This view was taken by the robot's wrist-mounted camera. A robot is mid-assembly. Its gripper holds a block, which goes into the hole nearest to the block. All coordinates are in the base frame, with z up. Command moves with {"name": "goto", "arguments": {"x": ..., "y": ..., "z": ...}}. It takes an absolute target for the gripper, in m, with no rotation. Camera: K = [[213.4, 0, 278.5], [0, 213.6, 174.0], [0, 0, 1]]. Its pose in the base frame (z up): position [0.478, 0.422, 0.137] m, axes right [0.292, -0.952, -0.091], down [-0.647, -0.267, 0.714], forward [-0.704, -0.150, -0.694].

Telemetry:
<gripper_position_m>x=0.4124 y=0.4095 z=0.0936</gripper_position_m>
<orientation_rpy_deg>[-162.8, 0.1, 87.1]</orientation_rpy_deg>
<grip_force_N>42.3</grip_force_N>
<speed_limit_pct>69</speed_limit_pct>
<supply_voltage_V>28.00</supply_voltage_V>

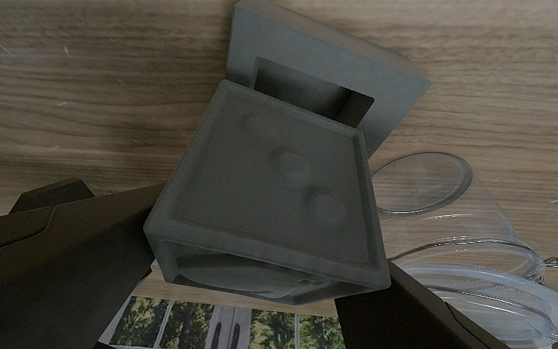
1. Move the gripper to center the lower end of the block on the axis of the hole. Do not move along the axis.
{"name": "goto", "arguments": {"x": 0.4143, "y": 0.4005, "z": 0.0936}}

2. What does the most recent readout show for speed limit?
69%

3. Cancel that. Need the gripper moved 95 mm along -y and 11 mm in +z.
{"name": "goto", "arguments": {"x": 0.4124, "y": 0.3145, "z": 0.1046}}
